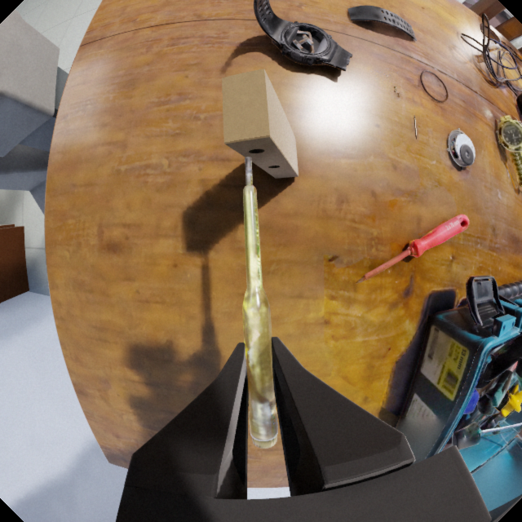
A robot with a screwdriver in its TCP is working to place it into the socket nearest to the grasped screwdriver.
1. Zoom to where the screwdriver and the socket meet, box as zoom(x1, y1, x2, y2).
zoom(180, 120, 280, 220)
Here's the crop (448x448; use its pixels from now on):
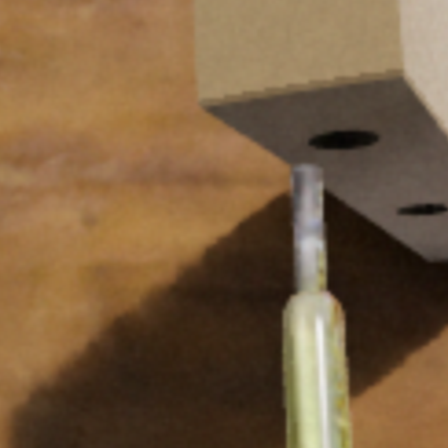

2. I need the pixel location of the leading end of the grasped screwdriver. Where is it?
(305, 167)

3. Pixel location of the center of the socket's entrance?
(344, 140)

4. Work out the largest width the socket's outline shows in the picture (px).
73 px

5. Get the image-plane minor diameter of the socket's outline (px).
19 px

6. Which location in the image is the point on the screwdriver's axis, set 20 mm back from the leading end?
(314, 355)

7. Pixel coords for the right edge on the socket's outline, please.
(380, 138)

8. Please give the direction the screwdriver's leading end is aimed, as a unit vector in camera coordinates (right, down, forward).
[-0.05, -1.00, -0.03]

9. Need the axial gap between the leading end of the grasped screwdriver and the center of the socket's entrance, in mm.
2.2 mm

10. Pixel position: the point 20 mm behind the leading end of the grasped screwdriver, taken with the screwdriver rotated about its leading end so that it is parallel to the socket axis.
(318, 360)

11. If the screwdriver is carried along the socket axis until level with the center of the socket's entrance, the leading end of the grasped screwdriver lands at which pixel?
(304, 146)

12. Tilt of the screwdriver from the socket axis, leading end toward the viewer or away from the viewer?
Away

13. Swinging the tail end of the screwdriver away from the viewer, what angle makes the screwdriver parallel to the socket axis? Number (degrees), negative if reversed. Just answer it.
9
